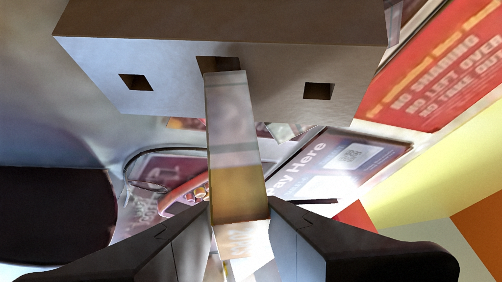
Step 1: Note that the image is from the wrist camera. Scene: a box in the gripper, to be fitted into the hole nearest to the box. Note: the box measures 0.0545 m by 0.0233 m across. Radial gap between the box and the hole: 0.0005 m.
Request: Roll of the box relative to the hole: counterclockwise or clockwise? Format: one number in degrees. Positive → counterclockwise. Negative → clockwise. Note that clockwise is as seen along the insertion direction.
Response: -4.9

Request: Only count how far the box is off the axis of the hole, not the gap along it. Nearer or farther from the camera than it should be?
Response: farther

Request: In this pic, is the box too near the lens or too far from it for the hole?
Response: Too far

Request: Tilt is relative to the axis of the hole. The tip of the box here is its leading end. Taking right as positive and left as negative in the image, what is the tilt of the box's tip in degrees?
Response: -11.4°

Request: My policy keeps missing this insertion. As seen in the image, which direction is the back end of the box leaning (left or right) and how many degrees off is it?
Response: Right, 11.4 degrees

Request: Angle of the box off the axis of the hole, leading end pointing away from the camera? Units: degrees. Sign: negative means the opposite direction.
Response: 11.8
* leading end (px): x=227, y=104
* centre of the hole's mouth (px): x=224, y=86
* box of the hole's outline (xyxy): [195, 55, 247, 111]
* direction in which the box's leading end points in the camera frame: [-0.12, -0.81, 0.57]
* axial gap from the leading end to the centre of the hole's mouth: 11.2 mm
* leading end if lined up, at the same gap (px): x=221, y=101
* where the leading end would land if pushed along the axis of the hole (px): x=229, y=90
